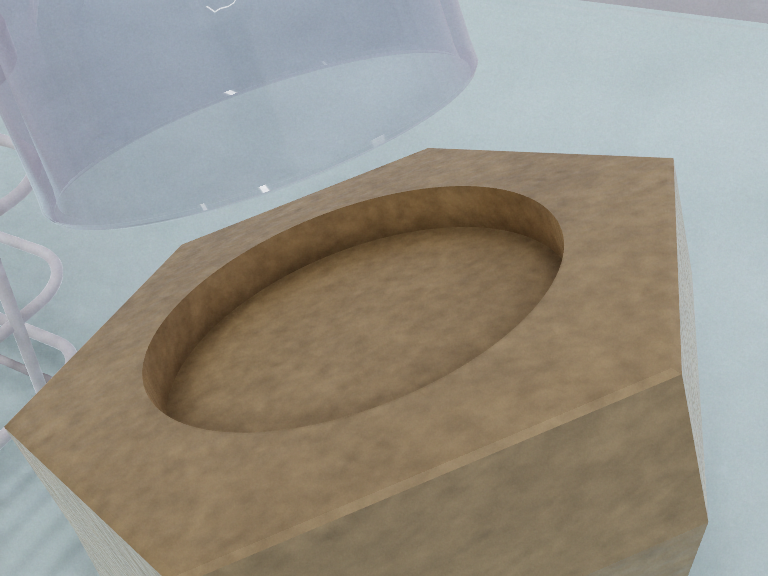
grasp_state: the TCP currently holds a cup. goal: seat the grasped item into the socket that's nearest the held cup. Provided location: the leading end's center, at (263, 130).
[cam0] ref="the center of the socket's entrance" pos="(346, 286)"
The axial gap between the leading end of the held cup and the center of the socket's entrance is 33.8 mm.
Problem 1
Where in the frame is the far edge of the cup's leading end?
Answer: (250, 92)

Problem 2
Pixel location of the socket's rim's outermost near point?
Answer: (395, 399)

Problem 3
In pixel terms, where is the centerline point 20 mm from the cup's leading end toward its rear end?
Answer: (221, 21)

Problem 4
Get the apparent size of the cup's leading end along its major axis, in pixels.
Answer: 458 px

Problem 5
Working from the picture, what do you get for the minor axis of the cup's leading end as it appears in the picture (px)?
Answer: 105 px

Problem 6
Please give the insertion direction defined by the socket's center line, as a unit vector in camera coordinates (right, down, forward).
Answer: [0.31, 0.84, 0.45]

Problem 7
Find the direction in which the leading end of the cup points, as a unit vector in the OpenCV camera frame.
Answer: [0.29, 0.85, 0.43]

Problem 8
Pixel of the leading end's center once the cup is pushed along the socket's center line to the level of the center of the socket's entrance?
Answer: (325, 285)

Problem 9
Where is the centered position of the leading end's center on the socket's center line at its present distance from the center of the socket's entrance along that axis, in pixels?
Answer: (284, 127)

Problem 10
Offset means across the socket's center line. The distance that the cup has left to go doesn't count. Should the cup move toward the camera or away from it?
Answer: toward

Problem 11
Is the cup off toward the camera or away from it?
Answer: away

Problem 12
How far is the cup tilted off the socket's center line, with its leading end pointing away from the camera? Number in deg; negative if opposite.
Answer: -1

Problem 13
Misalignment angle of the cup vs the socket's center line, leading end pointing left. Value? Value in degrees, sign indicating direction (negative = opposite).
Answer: +1

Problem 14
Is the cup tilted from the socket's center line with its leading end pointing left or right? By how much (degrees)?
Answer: Left, 1°
